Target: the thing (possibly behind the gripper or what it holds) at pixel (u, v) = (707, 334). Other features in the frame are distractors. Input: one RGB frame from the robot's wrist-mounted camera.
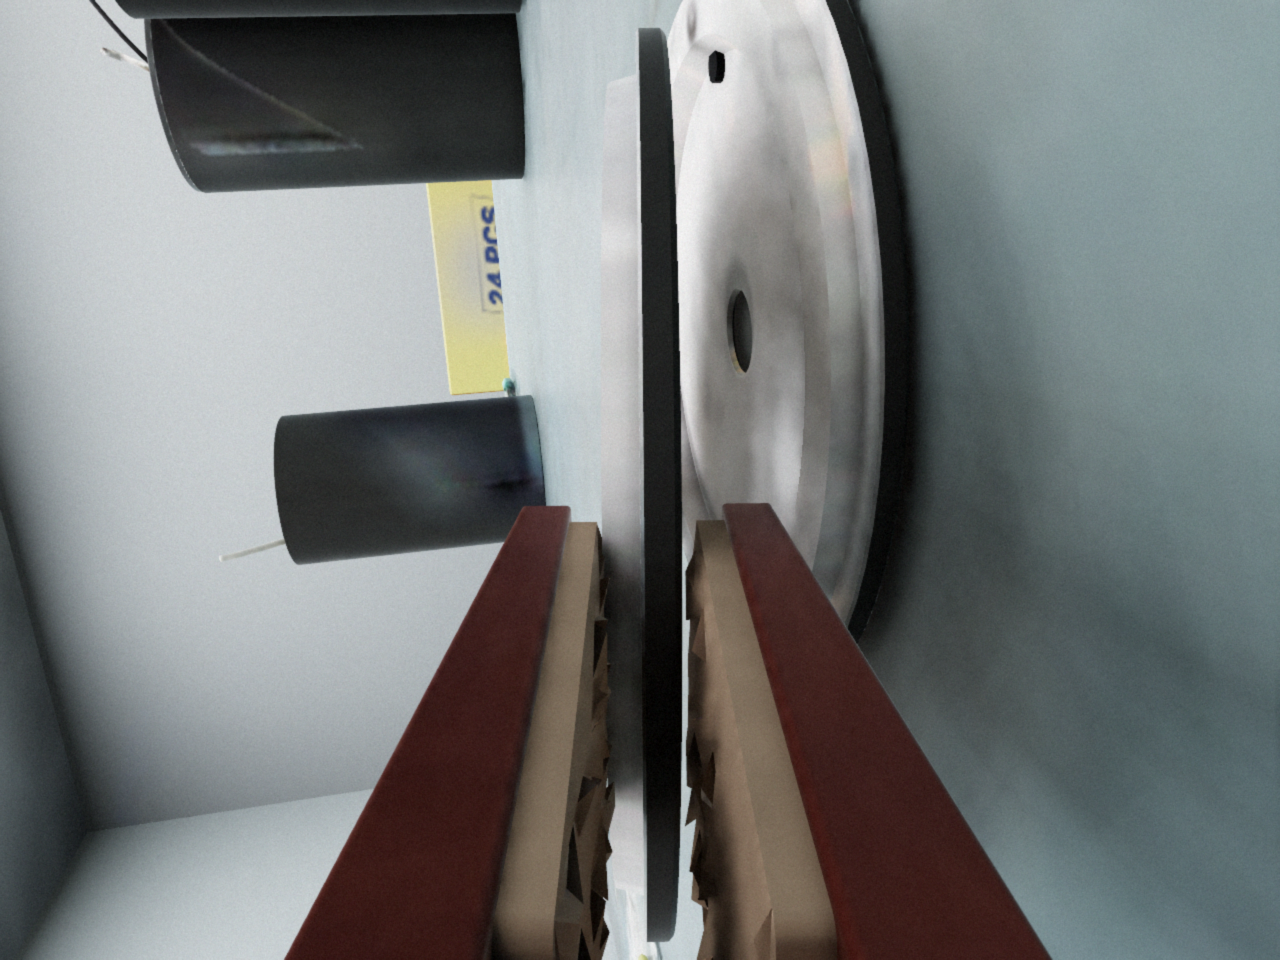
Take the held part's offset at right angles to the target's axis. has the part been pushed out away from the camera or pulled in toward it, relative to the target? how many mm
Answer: pulled in toward the camera, 16 mm
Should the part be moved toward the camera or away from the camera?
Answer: away from the camera
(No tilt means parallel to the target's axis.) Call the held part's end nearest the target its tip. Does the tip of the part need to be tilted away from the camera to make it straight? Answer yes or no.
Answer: yes
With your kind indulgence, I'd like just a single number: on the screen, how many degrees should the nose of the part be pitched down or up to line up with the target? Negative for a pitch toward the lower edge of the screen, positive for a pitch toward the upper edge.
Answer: +5°
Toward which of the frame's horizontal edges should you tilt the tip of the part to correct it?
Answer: Toward the top edge
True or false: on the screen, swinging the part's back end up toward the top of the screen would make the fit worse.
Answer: True
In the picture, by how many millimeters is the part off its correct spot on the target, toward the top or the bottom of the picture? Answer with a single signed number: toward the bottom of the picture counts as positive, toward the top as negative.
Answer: +18 mm
